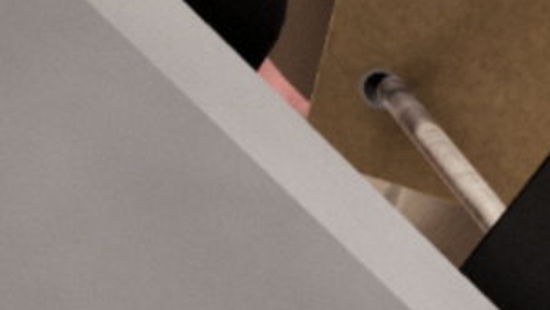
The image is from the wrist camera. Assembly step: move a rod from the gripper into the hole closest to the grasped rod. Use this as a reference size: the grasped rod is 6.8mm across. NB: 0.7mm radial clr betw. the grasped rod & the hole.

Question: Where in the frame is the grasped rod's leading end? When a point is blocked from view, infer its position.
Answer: [390, 89]
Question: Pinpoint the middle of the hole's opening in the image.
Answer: [381, 89]
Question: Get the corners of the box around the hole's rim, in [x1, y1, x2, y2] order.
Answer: [363, 72, 398, 106]
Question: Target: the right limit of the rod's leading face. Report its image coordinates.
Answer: [403, 89]
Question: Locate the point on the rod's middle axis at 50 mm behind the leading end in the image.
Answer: [485, 206]
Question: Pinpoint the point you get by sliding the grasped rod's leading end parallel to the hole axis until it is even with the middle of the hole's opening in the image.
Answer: [390, 85]
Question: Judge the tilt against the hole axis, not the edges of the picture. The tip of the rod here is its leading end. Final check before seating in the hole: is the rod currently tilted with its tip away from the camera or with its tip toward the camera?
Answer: It is tilted with its tip 5° toward the camera.
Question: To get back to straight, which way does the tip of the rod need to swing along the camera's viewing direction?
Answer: Away from the camera
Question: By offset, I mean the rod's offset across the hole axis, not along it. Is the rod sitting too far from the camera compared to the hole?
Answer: No
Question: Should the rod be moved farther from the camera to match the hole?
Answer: Yes
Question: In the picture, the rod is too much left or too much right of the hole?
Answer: Too much right
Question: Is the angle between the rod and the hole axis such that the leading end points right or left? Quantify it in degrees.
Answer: left, 25°
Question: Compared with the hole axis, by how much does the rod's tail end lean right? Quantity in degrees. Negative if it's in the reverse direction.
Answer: 25
